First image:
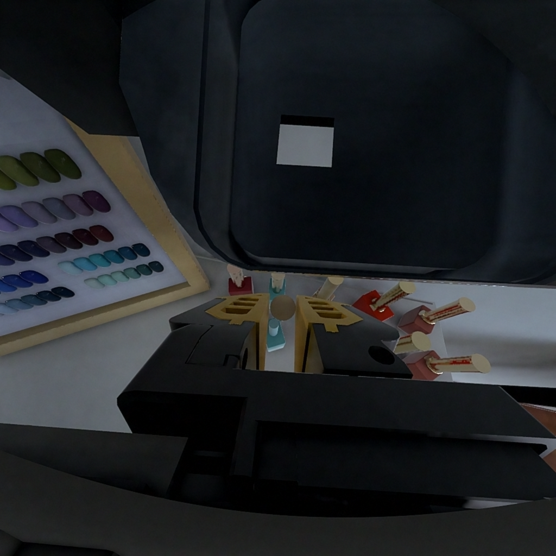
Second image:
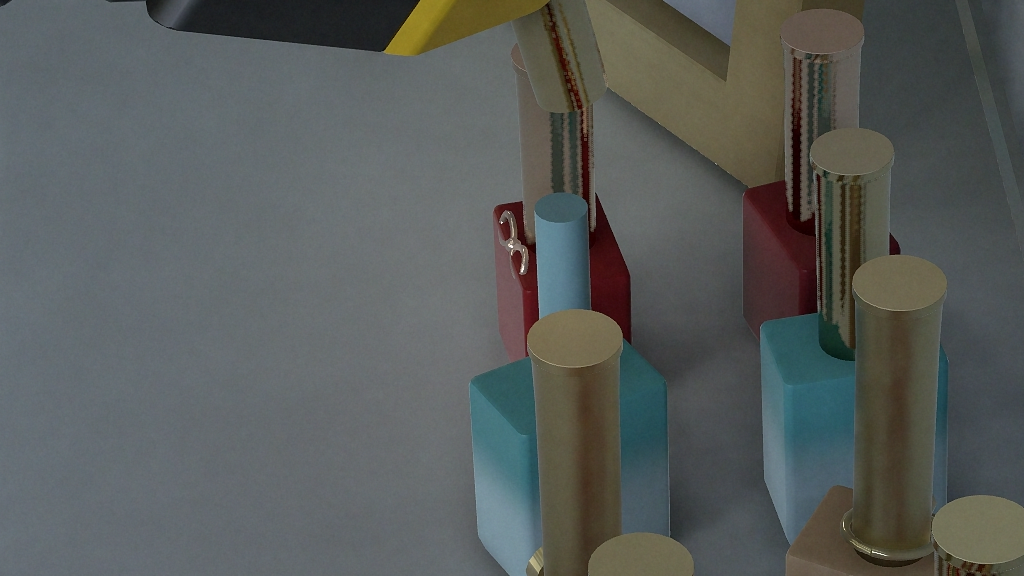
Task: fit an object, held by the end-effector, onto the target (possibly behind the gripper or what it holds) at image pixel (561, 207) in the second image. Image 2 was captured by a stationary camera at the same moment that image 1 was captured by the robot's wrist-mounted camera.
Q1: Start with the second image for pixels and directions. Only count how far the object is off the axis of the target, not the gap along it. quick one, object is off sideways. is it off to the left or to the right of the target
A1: to the right

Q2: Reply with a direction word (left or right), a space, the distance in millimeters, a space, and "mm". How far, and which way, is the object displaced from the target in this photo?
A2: right 2.7 mm

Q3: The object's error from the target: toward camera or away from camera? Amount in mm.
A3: Toward camera, 4.8 mm.

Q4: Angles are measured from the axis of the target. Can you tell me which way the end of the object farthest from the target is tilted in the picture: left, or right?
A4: Left

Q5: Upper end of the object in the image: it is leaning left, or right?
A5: left
